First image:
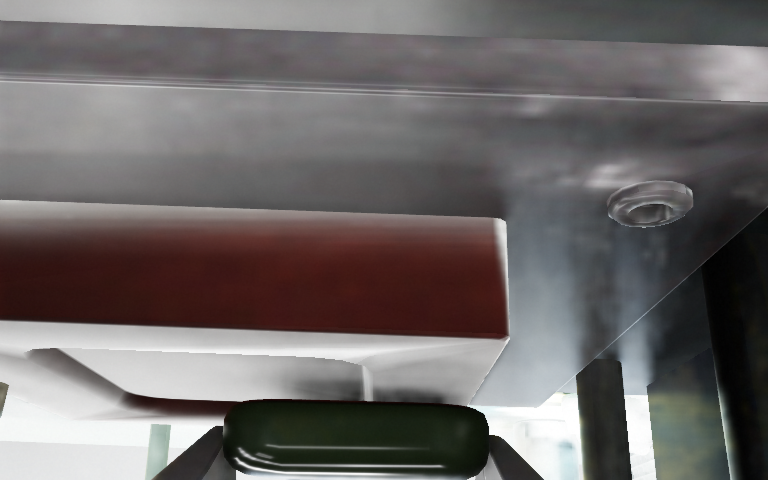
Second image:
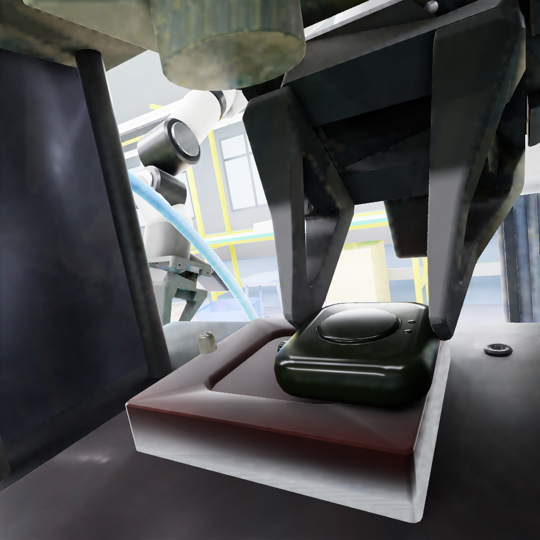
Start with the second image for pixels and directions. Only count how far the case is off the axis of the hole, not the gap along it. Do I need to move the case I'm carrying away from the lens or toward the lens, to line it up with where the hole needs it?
I need to move it away from the lens.

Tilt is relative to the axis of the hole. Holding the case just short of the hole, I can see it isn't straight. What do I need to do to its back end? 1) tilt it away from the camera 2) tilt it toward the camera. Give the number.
1

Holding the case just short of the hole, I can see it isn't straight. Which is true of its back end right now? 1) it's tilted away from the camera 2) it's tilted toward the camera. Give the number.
2

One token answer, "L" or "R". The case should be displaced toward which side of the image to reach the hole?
L

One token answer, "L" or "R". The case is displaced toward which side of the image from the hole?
R
